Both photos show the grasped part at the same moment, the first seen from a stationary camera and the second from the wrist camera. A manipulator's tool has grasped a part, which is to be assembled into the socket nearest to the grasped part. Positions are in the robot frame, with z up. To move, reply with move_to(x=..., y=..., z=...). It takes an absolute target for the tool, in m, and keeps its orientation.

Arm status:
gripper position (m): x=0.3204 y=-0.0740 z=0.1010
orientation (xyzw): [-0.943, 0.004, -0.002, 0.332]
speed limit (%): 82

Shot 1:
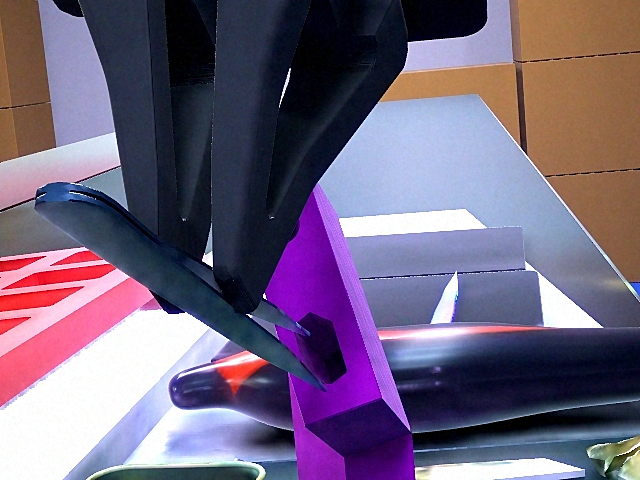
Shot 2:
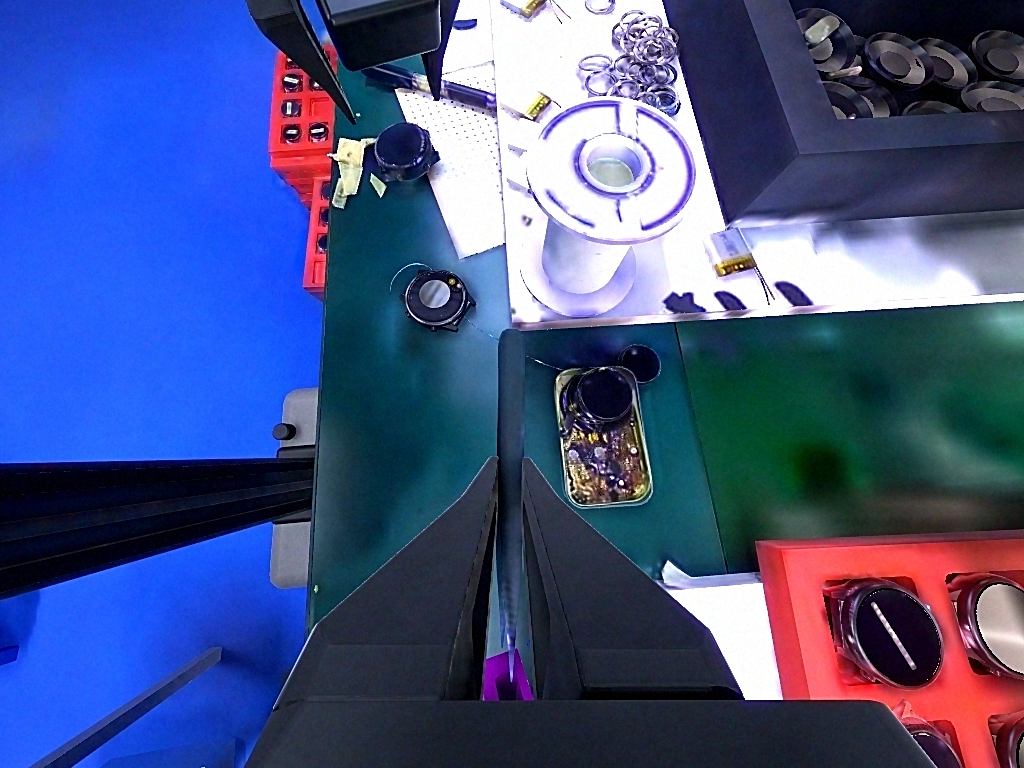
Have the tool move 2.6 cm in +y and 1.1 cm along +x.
move_to(x=0.3314, y=-0.0480, z=0.1010)
